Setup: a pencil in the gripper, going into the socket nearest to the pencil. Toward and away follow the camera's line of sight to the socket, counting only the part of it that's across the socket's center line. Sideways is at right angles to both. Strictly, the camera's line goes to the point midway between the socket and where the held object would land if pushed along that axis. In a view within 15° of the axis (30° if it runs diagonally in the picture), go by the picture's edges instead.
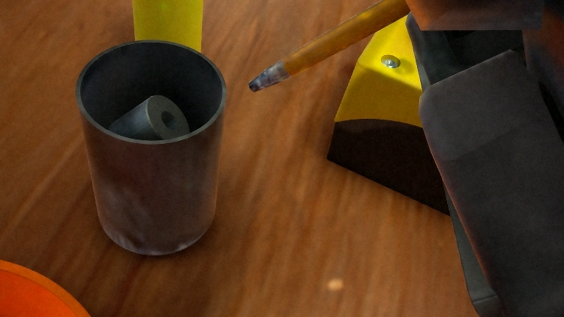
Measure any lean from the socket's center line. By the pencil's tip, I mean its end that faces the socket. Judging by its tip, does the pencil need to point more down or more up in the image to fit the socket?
down

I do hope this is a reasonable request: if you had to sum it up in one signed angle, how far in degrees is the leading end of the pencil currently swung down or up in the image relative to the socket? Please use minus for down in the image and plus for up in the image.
+2°

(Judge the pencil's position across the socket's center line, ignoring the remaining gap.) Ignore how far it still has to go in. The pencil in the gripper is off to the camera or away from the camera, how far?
To the camera, 4.0 mm.

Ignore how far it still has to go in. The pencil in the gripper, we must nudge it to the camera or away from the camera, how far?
Away from the camera, 4.0 mm.

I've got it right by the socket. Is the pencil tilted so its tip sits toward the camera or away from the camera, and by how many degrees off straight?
Tip away from the camera, 3°

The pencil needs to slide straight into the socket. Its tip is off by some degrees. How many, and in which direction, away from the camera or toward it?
3 degrees, away from the camera.

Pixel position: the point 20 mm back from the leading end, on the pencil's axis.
(309, 54)

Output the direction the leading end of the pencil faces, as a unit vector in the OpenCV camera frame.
[-0.80, 0.38, 0.47]

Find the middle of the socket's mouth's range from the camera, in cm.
17.8 cm

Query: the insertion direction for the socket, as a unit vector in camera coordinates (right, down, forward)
[-0.80, 0.43, 0.43]

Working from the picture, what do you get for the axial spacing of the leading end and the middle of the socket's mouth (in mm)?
32.3

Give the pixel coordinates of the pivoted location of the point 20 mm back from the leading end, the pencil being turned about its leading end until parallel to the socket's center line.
(309, 51)

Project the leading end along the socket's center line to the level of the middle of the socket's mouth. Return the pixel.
(172, 137)

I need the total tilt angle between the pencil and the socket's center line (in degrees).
4
